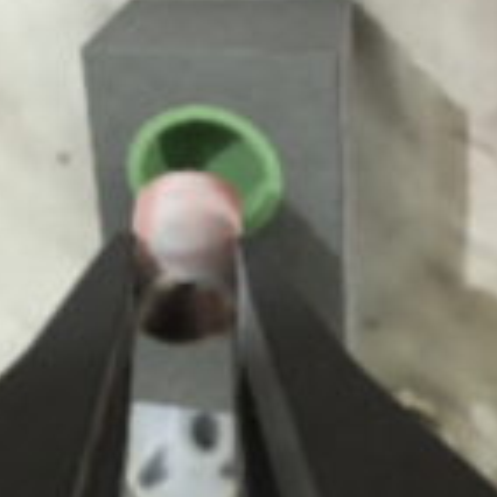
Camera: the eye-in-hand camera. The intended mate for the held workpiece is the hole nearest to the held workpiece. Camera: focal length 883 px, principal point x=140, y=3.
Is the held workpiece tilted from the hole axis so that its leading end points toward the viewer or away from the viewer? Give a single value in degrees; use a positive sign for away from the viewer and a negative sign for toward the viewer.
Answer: -10
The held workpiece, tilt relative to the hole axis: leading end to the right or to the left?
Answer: left
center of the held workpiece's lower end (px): x=188, y=208
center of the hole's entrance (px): x=202, y=175
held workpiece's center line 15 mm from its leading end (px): x=187, y=301
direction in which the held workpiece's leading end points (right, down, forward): [0.05, -0.54, 0.84]
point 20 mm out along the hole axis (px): x=168, y=253
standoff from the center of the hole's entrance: 9.7 mm
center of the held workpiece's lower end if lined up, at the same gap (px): x=187, y=210
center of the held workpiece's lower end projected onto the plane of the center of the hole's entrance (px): x=203, y=174
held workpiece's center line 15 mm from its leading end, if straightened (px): x=159, y=273
